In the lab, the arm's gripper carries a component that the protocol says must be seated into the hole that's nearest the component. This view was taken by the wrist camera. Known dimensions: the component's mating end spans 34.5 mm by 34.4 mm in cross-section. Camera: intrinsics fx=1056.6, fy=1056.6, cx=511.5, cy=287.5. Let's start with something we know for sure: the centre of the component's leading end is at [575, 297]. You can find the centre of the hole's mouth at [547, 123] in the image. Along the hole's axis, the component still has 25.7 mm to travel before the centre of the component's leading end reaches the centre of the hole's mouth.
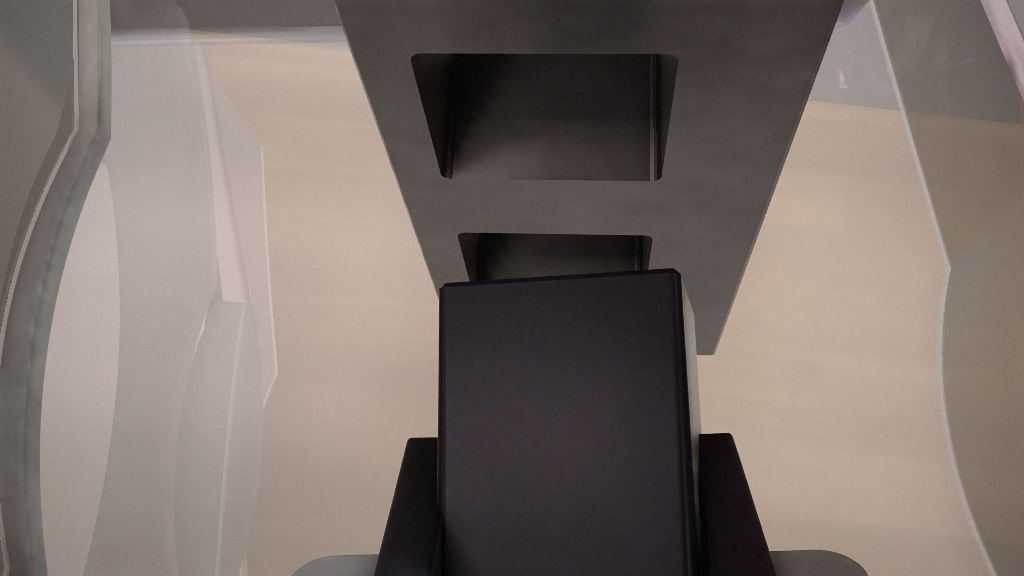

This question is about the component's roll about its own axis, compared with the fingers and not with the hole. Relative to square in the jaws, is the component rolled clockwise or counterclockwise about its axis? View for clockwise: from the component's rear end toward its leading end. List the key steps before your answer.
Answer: Across its leading end, its midline runs from [468, 304] to [687, 290]
Square in the fingers, that would run from [464, 300] to [687, 294]
So it's rolled about 10° counterclockwise
Answer: counterclockwise

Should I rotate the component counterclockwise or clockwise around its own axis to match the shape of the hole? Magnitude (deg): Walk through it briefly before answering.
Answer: Across its leading end, its midline runs from [468, 304] to [687, 290]
Matched to the hole, that would run from [464, 301] to [687, 294]
So it's rolled about 9° counterclockwise
Answer: clockwise, 9°

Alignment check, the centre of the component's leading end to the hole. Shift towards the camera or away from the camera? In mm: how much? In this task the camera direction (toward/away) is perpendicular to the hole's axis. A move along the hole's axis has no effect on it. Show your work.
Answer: Leading end at [575, 297], hole at [547, 123]
Gap along the axis ≈ 25.7 mm
Pushed straight in, it lands at [579, 148]
Its miss has a component of 24.5 px away from the camera
Scale that way ≈ 3.2 px/mm
Offset = 24.5 / 3.2 = 7.7 mm
Answer: towards, 7.7 mm

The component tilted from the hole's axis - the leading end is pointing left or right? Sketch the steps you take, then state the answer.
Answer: Leading end at [575, 297]
30 mm back along its center line: [581, 499]
If it were straight, that would be at [570, 495]
The difference has a component of 12.1 px right
At about 6.99 px/mm, that's 12.1 / 6.99 = 1.7 mm
Its rear end leans asin(1.7 / 30) = 3° that way, so its leading end points left
Answer: left

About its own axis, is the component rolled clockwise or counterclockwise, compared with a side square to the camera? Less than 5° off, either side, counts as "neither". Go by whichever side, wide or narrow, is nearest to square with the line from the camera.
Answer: counterclockwise

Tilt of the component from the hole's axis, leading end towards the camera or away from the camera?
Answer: towards

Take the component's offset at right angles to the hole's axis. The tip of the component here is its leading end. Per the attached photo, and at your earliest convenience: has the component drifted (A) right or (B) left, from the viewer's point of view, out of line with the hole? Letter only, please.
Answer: A

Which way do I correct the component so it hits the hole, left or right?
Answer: left

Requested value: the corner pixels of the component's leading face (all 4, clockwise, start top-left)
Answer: [436, 281], [680, 265], [694, 311], [493, 323]

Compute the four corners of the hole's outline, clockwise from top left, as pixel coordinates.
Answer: [408, 53], [679, 54], [661, 181], [442, 178]

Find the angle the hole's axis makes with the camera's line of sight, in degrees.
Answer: 60°

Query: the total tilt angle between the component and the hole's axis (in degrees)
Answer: 10°
